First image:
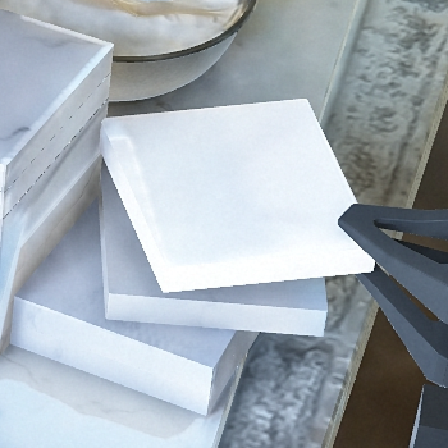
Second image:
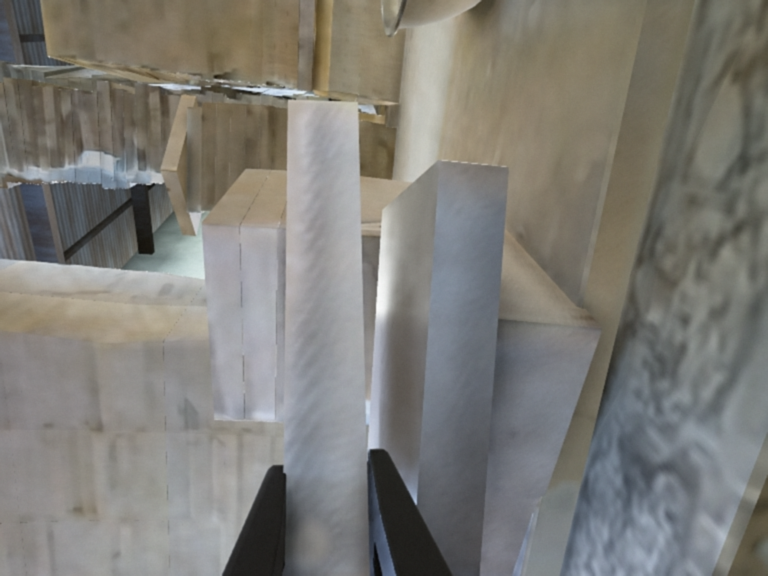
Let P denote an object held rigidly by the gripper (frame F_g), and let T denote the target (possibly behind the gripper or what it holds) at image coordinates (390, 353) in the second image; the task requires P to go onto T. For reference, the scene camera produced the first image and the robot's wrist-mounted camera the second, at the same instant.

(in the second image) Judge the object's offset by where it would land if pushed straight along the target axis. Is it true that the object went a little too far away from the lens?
No
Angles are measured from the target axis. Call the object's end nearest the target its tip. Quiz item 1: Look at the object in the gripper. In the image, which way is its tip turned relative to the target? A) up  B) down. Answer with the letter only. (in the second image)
A
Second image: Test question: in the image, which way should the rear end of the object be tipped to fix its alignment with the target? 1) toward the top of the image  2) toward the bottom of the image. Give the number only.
1
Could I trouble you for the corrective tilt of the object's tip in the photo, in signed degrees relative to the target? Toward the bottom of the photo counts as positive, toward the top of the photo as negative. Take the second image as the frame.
+4°
